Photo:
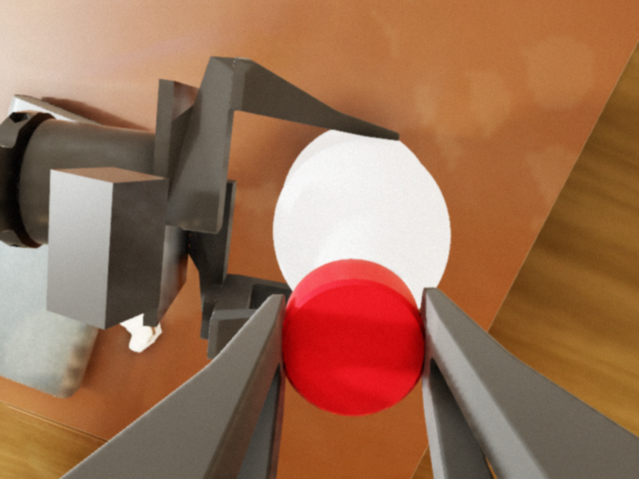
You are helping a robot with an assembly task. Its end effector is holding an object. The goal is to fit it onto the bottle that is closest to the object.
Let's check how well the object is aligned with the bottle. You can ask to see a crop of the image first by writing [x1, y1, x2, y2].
[240, 210, 450, 420]
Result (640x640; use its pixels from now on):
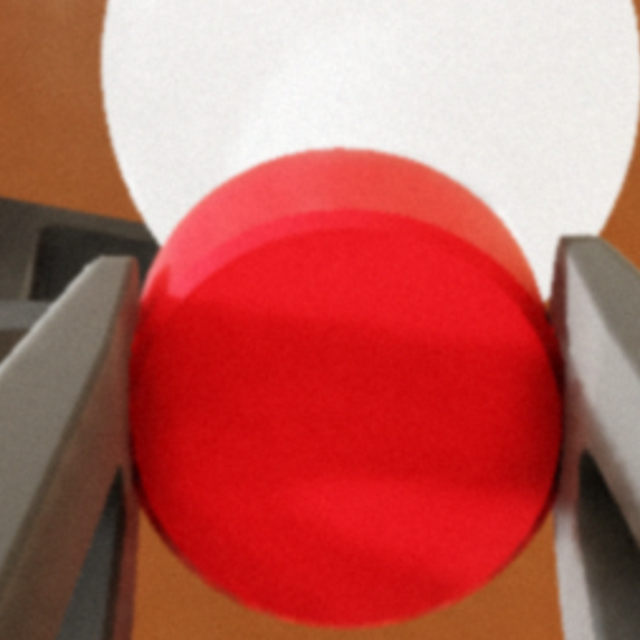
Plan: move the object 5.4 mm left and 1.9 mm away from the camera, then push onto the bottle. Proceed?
No. That move goes the wrong way. Move the object 5.4 mm right and 1.9 mm away from the camera. Then push it straight on.
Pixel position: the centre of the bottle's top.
(401, 289)
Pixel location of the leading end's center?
(340, 343)
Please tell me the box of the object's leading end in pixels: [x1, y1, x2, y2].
[136, 145, 545, 529]
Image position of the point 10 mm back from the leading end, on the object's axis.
(343, 398)
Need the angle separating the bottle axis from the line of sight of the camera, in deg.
20
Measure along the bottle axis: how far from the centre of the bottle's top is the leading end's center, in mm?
16.2 mm
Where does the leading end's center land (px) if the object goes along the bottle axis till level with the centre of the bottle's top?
(337, 273)
